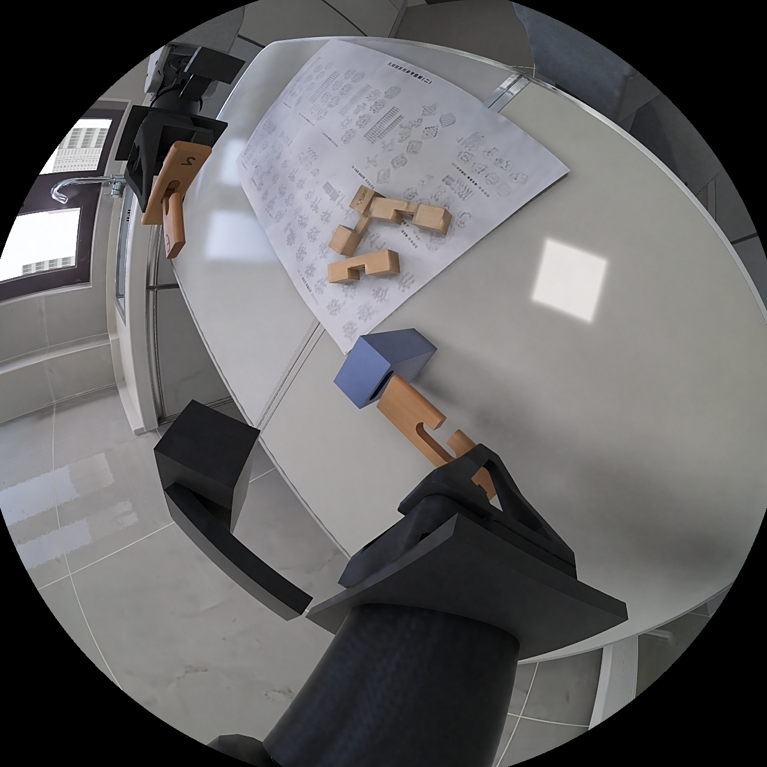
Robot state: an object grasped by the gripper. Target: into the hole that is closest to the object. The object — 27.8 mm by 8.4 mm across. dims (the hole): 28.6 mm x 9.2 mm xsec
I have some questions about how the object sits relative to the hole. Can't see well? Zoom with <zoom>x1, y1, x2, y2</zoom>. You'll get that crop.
<zoom>350, 340, 530, 520</zoom>
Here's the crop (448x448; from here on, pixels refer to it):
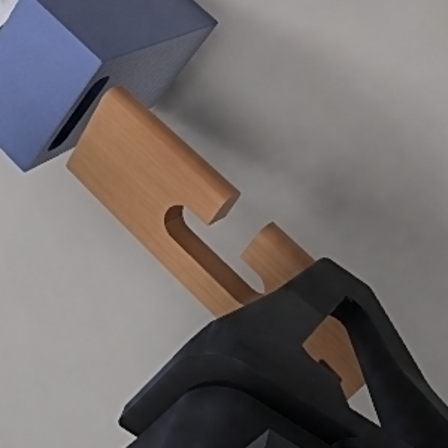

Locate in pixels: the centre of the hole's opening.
(77, 114)

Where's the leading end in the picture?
(94, 128)

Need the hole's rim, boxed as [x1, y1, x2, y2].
[47, 76, 109, 150]

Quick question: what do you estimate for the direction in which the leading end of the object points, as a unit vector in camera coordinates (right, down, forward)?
[-0.64, -0.61, 0.46]

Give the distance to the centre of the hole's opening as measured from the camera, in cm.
18.9 cm

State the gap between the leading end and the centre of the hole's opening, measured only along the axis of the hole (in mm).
7.9 mm

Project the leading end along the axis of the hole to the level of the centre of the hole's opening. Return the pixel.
(73, 107)

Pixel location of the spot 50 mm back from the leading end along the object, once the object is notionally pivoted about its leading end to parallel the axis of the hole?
(233, 264)

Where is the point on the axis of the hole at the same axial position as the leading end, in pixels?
(98, 134)

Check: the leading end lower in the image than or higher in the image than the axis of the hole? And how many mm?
Higher, 0.5 mm

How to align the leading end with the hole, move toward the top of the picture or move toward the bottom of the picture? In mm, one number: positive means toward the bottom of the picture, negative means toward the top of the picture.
+0.5

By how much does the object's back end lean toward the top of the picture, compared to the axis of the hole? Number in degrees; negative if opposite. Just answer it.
+1

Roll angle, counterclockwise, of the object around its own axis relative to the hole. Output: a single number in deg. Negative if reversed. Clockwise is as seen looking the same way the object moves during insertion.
0

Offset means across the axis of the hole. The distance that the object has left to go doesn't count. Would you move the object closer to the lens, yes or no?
No

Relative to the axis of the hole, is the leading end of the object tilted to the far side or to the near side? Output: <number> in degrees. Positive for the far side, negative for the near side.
+13

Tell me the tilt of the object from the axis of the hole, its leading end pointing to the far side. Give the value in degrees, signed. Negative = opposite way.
+13
